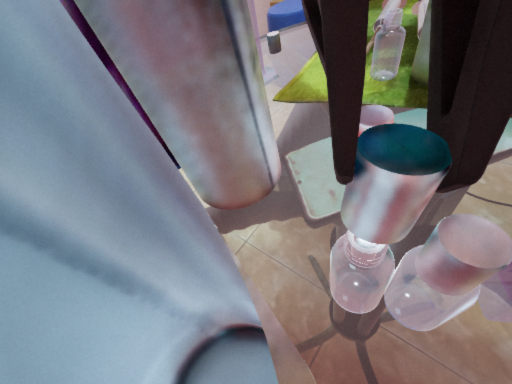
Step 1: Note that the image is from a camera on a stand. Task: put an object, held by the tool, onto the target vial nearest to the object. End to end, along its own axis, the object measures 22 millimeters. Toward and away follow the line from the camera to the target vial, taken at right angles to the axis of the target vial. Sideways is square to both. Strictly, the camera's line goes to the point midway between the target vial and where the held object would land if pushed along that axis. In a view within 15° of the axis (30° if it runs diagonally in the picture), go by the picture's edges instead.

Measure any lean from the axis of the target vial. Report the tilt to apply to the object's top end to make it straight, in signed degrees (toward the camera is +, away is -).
+5°

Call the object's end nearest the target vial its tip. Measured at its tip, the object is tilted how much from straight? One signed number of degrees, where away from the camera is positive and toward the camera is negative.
-5°

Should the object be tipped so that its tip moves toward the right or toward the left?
Its tip should move toward the right.

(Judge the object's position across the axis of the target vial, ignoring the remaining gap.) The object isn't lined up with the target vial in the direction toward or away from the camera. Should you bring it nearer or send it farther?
Farther
